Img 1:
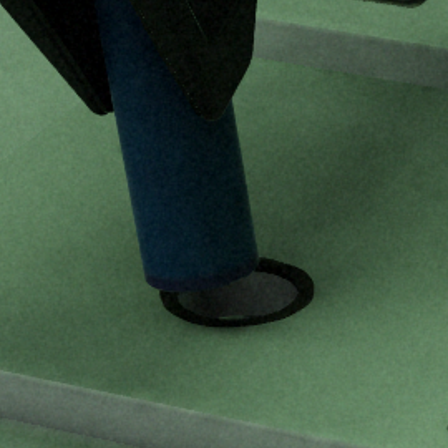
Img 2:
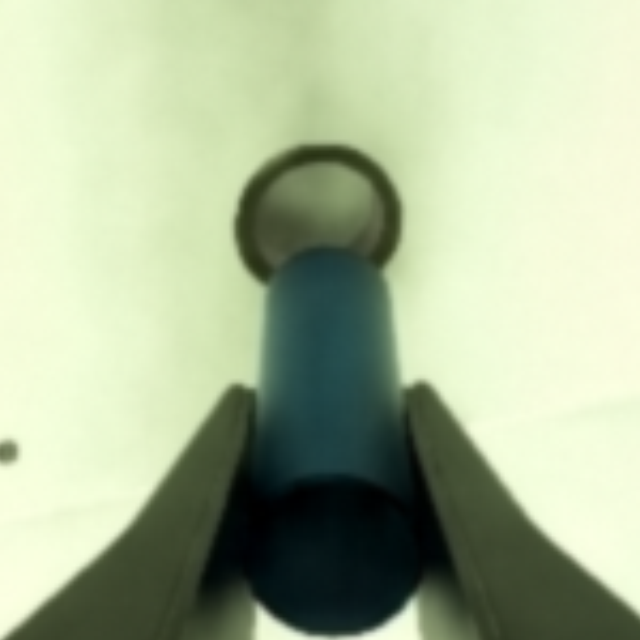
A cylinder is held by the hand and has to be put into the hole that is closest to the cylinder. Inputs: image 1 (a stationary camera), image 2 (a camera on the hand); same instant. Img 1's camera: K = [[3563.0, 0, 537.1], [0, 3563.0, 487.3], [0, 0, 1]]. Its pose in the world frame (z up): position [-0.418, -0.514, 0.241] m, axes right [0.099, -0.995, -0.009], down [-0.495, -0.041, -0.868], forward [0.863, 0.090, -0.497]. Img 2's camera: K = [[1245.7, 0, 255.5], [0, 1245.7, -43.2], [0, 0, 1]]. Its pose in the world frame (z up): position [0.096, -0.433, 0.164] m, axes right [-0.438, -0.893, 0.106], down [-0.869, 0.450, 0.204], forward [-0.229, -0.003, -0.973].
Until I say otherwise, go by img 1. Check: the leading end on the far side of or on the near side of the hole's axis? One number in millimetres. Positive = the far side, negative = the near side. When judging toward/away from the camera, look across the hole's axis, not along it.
-6.3
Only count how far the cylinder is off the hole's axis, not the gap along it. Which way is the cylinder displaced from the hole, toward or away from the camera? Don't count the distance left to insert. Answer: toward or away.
toward
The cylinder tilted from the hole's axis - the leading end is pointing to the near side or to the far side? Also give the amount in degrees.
near side, 7 degrees
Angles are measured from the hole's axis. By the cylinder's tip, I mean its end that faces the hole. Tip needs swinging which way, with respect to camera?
Away from the camera.
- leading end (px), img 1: [202, 272]
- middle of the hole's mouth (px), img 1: [237, 291]
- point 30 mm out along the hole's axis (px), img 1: [226, 95]
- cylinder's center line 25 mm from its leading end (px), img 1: [172, 101]
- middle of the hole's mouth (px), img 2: [319, 224]
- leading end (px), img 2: [328, 304]
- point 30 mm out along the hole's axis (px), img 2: [363, 341]
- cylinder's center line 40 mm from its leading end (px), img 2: [331, 497]
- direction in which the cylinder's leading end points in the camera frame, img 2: [0.05, -0.18, 0.98]
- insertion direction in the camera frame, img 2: [-0.11, -0.20, 0.97]
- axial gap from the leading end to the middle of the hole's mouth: 6.4 mm
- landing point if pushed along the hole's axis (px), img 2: [320, 281]
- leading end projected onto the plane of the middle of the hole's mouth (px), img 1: [205, 313]
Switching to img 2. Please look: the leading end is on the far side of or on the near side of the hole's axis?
far side
